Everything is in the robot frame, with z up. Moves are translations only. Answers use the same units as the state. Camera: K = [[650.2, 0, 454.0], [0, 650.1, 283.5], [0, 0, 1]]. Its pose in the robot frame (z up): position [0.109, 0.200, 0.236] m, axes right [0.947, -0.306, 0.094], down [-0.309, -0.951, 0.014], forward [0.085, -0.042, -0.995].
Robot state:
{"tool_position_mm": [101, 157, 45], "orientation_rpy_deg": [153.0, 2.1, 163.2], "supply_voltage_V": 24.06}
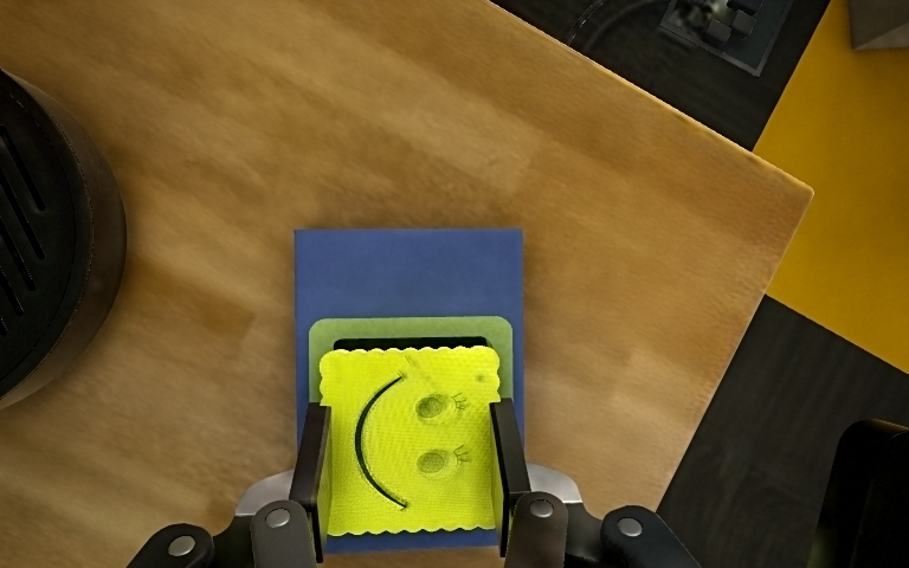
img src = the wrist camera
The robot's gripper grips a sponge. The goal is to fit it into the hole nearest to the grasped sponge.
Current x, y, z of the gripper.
[101, 157, 45]
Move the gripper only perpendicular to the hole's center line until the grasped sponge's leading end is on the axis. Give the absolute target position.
[102, 159, 45]
